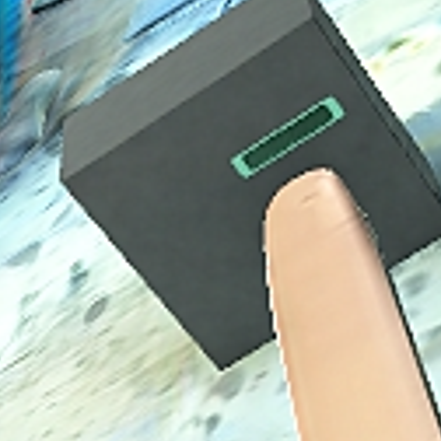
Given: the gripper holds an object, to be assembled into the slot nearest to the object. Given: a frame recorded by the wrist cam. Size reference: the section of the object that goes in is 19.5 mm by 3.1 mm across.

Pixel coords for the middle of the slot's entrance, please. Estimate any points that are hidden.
(287, 137)

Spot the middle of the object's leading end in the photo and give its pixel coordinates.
(300, 184)

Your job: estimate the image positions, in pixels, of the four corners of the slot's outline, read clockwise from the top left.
(240, 156), (324, 102), (335, 118), (251, 172)

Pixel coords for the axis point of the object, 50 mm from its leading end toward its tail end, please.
(342, 331)

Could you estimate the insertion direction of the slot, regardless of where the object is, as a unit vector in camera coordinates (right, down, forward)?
[-0.09, -0.47, 0.88]

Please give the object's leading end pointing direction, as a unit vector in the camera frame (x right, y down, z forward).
[-0.12, -0.51, 0.85]

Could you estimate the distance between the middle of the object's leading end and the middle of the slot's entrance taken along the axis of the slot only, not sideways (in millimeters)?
17 mm

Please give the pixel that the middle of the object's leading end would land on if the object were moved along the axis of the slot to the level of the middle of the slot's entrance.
(291, 147)

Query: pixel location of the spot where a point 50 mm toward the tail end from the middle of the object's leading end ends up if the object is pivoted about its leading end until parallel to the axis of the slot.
(333, 320)

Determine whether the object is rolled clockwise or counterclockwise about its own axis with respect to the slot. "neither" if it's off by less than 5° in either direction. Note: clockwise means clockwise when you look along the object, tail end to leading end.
neither

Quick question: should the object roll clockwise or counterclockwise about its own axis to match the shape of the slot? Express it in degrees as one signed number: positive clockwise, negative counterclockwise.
-2

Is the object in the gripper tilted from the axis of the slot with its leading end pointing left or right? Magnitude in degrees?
Left, 1°

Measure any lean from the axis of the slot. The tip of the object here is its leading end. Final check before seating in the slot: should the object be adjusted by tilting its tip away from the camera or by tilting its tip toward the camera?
It should be adjusted by tilting its tip 3° away from the camera.

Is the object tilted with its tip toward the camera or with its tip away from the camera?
It's tilted 3° with its tip toward the camera.

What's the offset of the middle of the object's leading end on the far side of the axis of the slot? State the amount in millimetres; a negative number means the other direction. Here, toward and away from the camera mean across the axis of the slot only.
2

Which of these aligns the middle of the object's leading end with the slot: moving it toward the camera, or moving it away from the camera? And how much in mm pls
Toward, 2 mm
